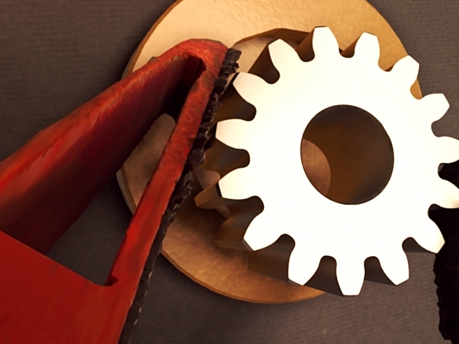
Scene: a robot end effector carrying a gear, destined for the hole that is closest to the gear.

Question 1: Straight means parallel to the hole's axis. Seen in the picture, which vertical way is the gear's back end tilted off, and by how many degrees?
Up, 11°

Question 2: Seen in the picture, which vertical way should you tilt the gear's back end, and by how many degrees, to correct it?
Down, 11°

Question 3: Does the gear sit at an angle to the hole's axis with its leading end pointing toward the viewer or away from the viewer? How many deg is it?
8 deg away

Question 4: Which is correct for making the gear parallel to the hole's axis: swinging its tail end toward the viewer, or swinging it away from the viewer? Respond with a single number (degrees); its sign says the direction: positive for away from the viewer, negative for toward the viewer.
8

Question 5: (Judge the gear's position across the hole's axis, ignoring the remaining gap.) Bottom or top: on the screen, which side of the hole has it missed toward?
bottom

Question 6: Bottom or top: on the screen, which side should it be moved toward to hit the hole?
top

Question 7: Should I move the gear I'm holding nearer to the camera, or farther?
I should move it farther.

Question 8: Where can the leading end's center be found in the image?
[295, 174]

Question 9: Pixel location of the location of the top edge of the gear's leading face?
[297, 75]

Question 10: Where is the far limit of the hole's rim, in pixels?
[381, 143]

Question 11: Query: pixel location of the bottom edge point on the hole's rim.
[284, 241]

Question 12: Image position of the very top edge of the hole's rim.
[301, 29]

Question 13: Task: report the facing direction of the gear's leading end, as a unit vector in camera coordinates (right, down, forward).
[-0.25, 0.19, 0.95]

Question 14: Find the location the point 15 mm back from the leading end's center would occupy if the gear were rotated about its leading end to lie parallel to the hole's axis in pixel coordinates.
[332, 180]

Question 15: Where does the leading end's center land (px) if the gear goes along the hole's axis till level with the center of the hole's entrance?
[277, 171]
